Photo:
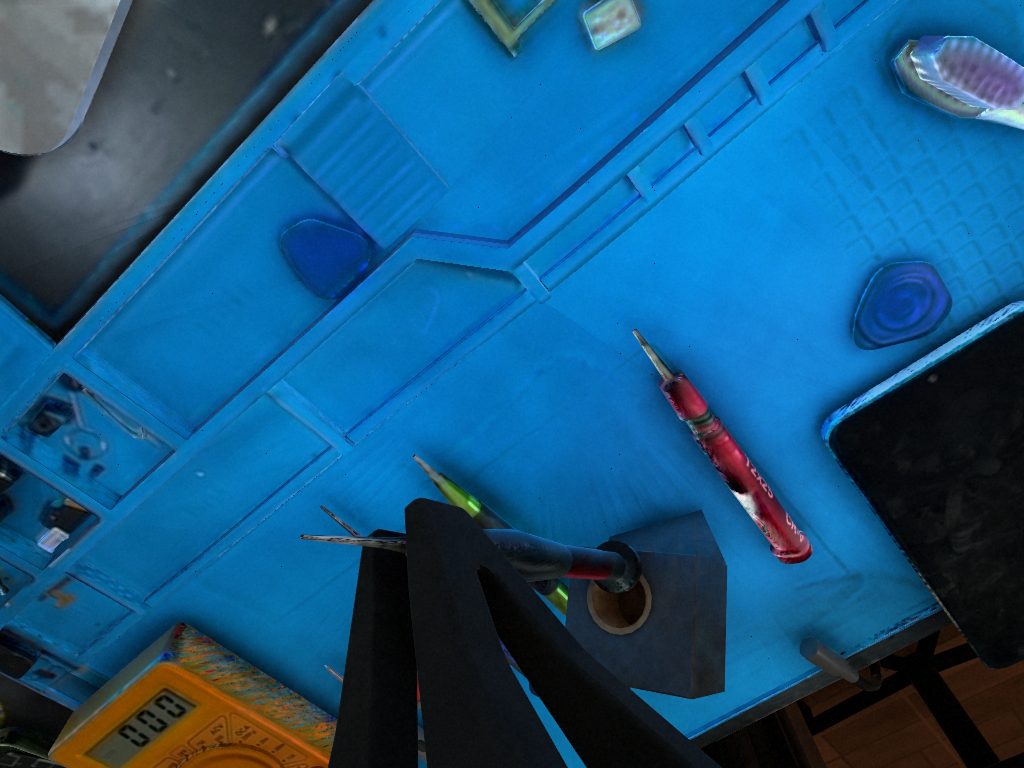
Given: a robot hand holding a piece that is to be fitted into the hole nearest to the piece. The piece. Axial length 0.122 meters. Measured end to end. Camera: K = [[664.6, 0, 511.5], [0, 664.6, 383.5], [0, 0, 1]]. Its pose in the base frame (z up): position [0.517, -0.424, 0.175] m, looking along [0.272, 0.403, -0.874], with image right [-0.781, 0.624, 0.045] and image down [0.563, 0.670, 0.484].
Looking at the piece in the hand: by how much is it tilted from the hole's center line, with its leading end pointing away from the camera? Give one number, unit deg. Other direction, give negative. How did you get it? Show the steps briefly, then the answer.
If it were straight, the piece would be seen about 22° from end-on
It's seen about 21° from end-on
Its back end leans 22 - 21 = 1° toward the camera, so its leading end points away from the camera
Answer: 1

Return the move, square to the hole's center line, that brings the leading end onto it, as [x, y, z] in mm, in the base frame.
[5.4, 3.6, 5.7]

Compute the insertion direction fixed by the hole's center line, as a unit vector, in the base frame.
[0.00, 0.85, -0.53]

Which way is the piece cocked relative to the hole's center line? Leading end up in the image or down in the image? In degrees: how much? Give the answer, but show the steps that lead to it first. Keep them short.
Leading end at [619, 566]
50 mm back along its center line: [540, 560]
If it were straight, that would be at [538, 547]
The difference has a component of 12.2 px down in the image
At about 4.46 px/mm, that's 12.2 / 4.46 = 2.7 mm
Its back end leans asin(2.7 / 50) = 3° that way, so its leading end points up in the image
Answer: 3° up

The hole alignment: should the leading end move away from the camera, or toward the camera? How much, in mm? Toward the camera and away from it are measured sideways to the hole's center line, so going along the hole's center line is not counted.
0.1 mm away

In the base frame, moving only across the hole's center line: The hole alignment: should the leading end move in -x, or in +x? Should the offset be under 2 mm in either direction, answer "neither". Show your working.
Move down in the image ≈ 8.6 mm, along [0.61, 0.42, 0.67]
Move away from the camera ≈ 0.1 mm, along [0.79, -0.32, -0.52]
x: 8.6 × 0.61 + 0.1 × 0.79 = 5.3 mm
Answer: +x

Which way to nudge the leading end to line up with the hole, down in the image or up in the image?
Down

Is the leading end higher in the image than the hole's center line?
Yes

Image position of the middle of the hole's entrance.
[618, 597]

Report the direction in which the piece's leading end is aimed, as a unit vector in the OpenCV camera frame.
[0.50, 0.26, 0.83]

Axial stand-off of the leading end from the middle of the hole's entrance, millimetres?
2.9 mm

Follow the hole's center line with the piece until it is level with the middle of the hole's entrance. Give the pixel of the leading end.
[623, 567]

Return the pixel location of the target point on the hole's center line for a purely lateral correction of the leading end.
[614, 597]
